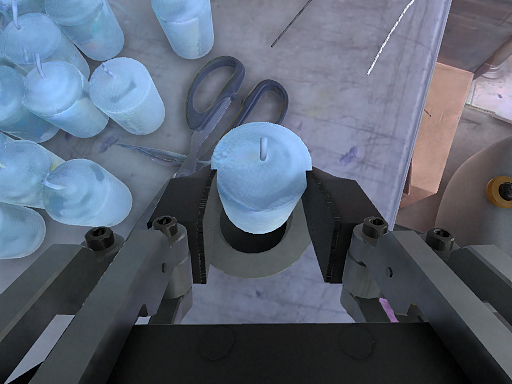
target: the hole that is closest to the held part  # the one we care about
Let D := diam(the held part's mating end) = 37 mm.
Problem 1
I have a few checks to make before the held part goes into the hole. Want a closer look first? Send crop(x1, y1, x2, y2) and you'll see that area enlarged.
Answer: crop(180, 110, 360, 290)
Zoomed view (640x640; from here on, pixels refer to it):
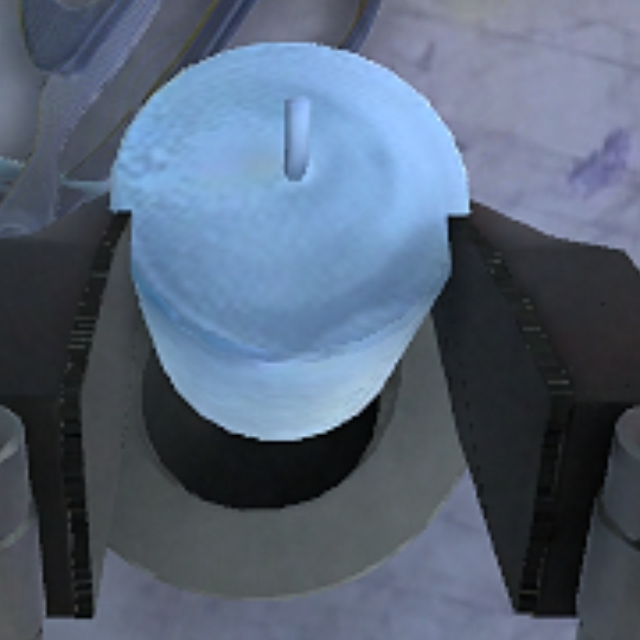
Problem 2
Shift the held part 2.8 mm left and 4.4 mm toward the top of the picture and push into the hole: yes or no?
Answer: No. That move goes the wrong way. Swing the held part's tail end 11° toward the bottom of the picture, pivoting on its lower end. Shift the held part 2.8 mm left and 4.4 mm toward the bottom of the picture. Then guide it straight in.
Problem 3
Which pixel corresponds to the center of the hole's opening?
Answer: x=257, y=363
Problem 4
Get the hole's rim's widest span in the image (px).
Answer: 290
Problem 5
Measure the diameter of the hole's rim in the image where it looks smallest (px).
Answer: 285
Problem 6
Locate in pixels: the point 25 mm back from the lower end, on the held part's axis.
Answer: x=284, y=250
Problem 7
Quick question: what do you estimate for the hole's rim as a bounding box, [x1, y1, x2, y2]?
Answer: [113, 225, 401, 510]
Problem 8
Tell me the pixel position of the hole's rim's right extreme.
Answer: x=402, y=363
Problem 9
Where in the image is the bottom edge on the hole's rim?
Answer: x=256, y=511
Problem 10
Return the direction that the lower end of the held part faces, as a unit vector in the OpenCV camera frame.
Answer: [-0.03, 0.39, 0.92]
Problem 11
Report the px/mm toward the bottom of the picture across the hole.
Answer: 7.0
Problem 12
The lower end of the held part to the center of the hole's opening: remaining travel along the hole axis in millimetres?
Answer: Can't tell exactly from nearly end-on: roughly 0 to 11 mm. A look from the side would settle it.
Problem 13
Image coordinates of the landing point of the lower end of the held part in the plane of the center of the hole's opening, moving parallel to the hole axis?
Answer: x=277, y=332
